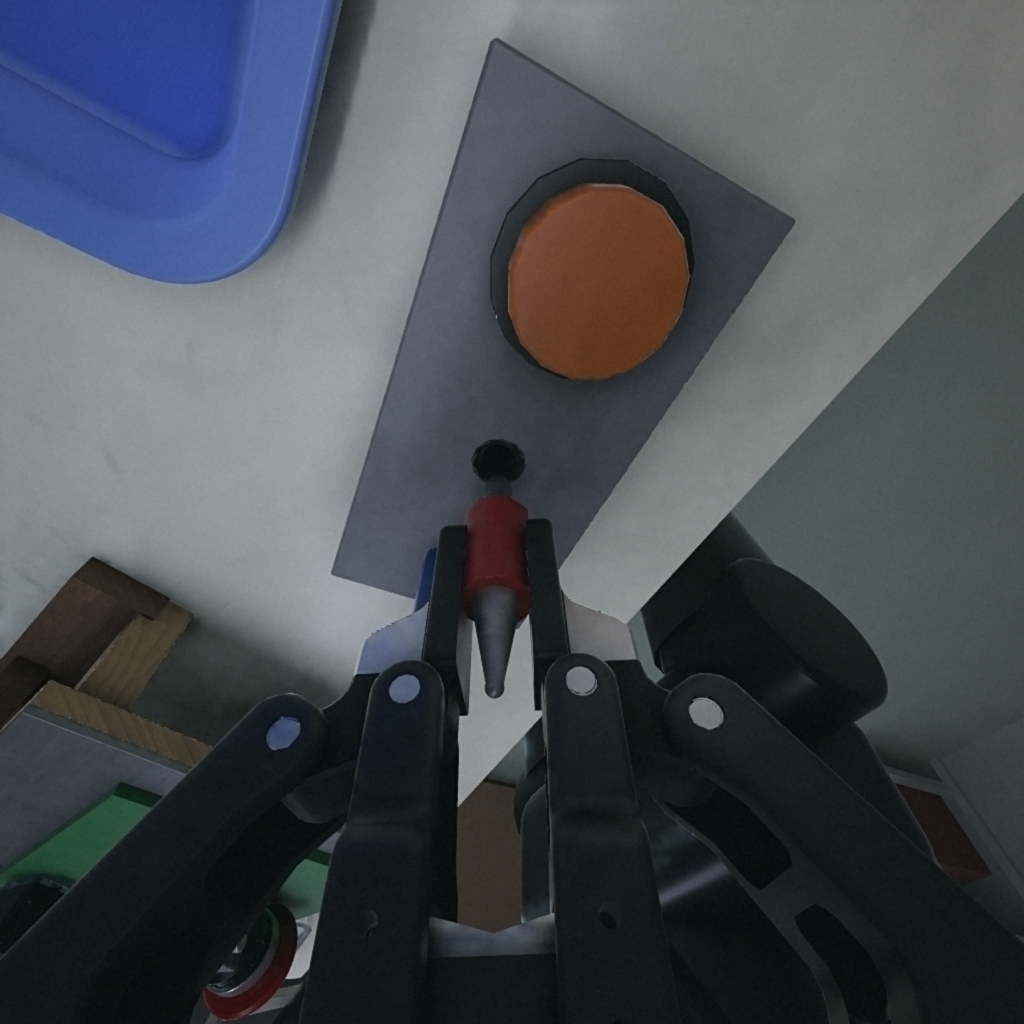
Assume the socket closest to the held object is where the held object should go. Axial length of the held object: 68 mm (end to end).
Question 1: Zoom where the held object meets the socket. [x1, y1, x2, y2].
[430, 410, 590, 570]
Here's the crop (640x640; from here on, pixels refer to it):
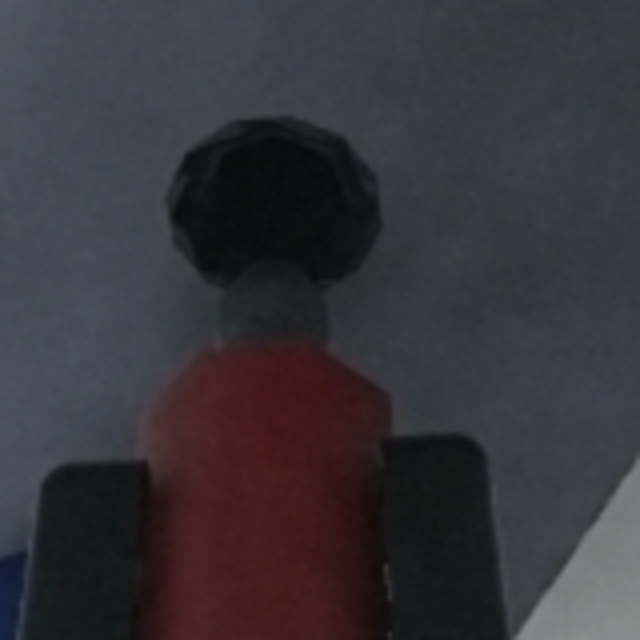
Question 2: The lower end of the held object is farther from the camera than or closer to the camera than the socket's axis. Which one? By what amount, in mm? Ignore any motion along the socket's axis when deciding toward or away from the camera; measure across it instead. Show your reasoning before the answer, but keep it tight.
Leading end at [273, 285], socket at [274, 211]
Gap along the axis ≈ 1.2 mm
Pushed straight in, it lands at [274, 276]
Its miss has a component of 64.5 px farther from the camera
Scale that way ≈ 11.92 px/mm
Offset = 64.5 / 11.92 = 5.4 mm
So: 5.4 mm farther
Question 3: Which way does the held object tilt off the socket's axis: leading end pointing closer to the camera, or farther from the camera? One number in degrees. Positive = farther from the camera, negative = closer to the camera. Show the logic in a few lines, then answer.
Leading end at [273, 285]
30 mm back along its center line: [268, 568]
If it were straight, that would be at [262, 561]
The difference has a component of 7.1 px farther from the camera
At about 12.67 px/mm, that's 7.1 / 12.67 = 0.6 mm
Its rear end leans asin(0.6 / 30) = 1° that way, so its leading end points closer to the camera
So: -1
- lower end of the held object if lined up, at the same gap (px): [273, 221]
